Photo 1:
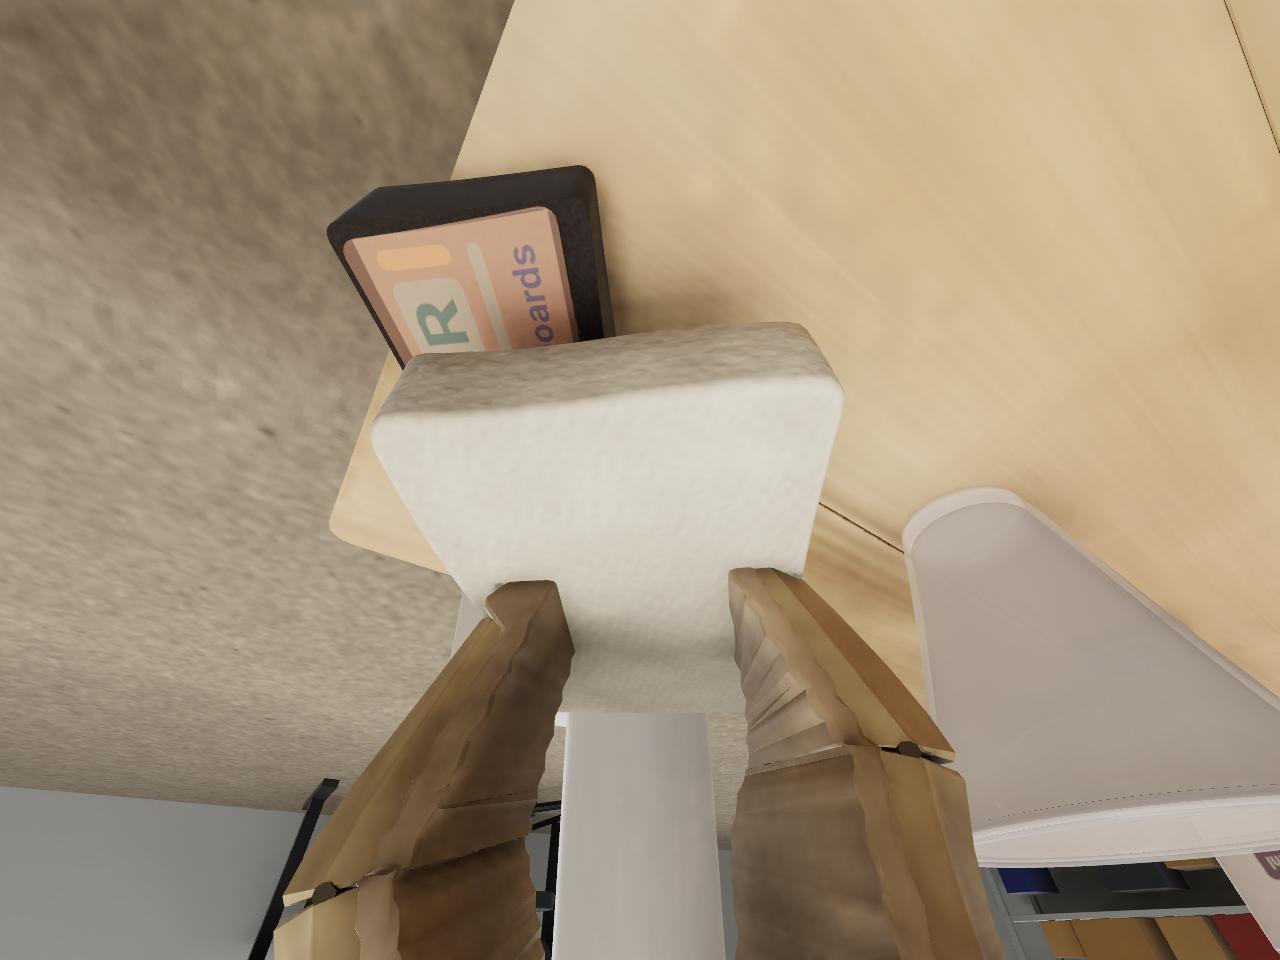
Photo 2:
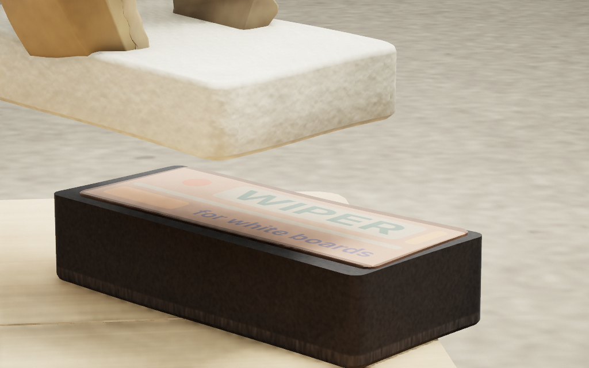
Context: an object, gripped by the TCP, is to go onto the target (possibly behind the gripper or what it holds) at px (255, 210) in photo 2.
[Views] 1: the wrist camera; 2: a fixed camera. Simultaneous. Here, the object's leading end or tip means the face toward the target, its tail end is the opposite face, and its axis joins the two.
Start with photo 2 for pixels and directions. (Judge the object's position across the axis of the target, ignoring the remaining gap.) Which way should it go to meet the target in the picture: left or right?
Right

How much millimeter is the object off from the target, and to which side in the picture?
26.7 mm to the left

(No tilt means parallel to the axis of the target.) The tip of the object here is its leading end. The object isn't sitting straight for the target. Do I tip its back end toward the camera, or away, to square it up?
Away

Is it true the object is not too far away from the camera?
Yes

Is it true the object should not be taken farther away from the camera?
No

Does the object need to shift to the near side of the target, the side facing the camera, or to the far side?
far
